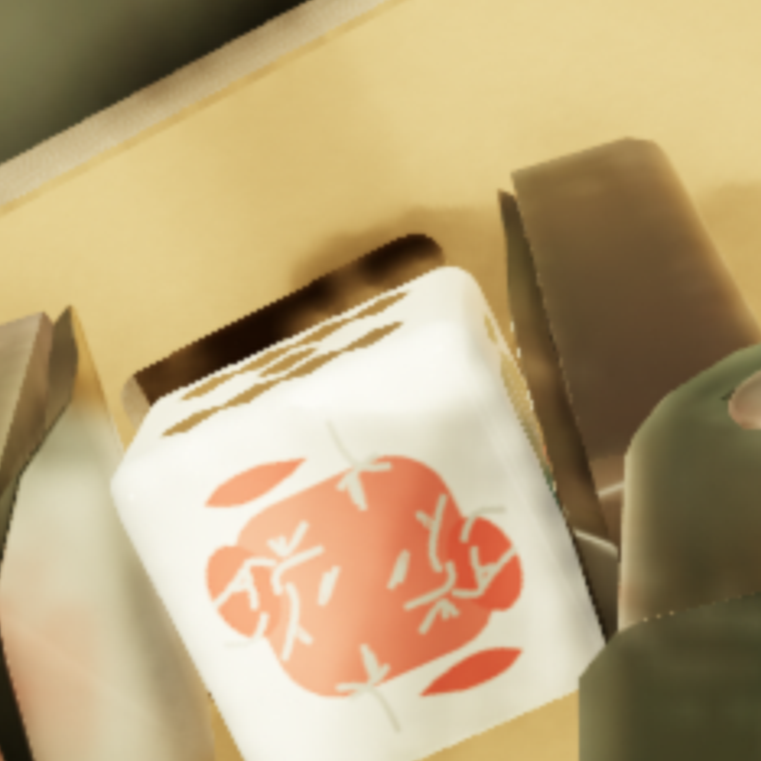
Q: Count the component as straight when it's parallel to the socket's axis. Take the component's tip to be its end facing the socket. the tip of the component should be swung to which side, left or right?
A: left

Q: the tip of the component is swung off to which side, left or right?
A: right

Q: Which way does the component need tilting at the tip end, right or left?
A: Left

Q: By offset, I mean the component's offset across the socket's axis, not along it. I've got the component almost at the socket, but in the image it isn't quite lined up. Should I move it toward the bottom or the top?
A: bottom

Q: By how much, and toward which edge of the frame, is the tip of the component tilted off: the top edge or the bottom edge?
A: 3° toward the bottom edge

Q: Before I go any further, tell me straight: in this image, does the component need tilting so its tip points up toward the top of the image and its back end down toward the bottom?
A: Yes

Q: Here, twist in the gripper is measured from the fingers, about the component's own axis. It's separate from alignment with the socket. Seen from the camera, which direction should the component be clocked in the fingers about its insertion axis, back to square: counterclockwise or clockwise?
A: clockwise

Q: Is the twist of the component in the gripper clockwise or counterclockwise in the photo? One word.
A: counterclockwise
